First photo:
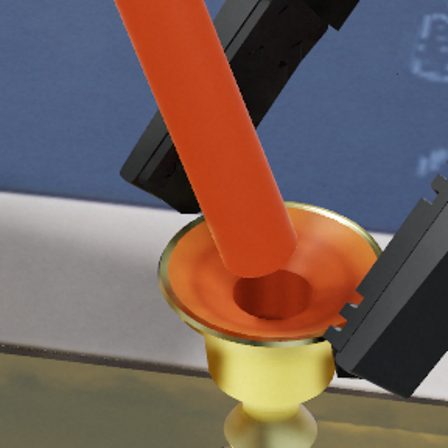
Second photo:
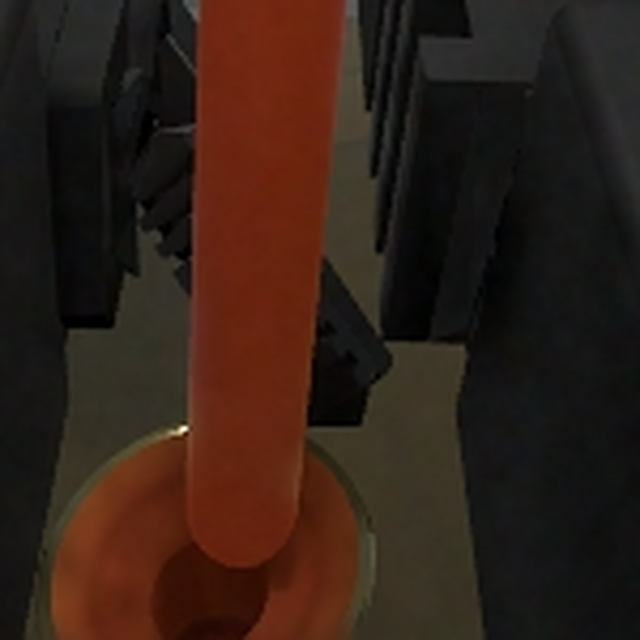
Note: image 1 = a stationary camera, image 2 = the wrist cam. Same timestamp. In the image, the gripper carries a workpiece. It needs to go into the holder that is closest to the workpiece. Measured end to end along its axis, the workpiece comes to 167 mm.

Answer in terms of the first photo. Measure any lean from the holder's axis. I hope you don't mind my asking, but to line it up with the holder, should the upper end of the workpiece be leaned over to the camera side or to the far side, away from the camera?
Camera side
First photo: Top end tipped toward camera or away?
away
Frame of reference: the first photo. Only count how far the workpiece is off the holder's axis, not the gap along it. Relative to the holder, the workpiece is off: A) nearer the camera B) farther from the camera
A
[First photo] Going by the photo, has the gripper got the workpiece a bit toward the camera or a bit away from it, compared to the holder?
A bit toward the camera, 3.5 mm.
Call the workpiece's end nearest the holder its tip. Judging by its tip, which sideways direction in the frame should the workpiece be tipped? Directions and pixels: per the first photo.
Left
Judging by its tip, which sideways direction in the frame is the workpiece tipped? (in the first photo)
Right
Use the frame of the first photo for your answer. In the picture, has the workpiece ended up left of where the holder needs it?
Yes
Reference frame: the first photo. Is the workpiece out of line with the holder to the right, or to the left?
left
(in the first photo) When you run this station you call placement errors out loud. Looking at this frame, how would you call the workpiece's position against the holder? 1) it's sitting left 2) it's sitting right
1
